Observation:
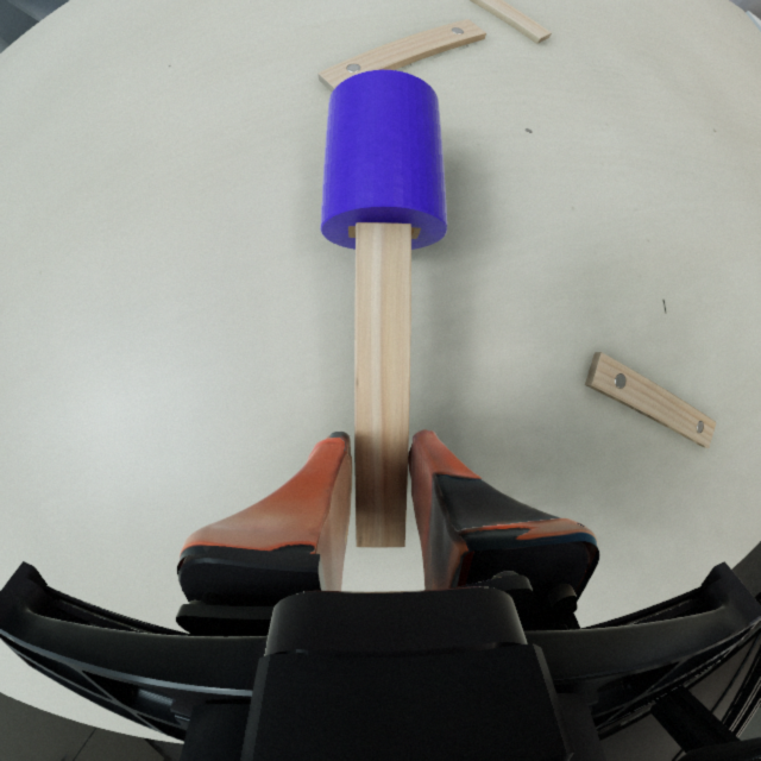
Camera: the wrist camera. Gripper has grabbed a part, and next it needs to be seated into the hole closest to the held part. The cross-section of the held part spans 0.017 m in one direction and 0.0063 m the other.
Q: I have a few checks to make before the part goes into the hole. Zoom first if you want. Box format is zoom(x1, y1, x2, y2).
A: zoom(250, 200, 520, 470)
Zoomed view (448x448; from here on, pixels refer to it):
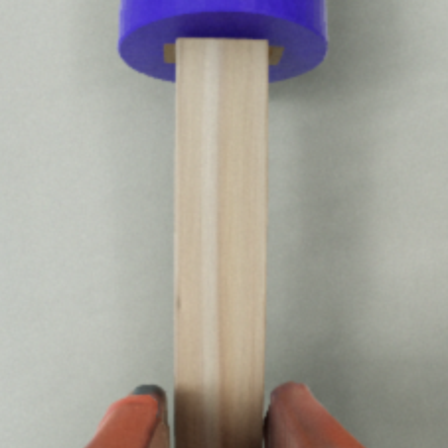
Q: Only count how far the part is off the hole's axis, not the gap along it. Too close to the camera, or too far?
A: Too close.
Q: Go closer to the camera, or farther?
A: Farther.
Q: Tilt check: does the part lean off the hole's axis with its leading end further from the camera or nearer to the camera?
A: Nearer
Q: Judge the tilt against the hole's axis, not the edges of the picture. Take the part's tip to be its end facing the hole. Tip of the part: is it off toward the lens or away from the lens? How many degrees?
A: Toward the lens, 5.6°
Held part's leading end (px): (222, 41)
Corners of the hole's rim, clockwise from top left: (174, 45), (273, 48), (268, 63), (174, 61)
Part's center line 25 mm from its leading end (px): (221, 170)
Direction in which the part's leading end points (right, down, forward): [0.01, -0.99, -0.12]
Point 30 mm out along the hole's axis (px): (222, 199)
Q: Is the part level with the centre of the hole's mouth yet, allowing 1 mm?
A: Yes
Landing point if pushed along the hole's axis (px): (222, 39)
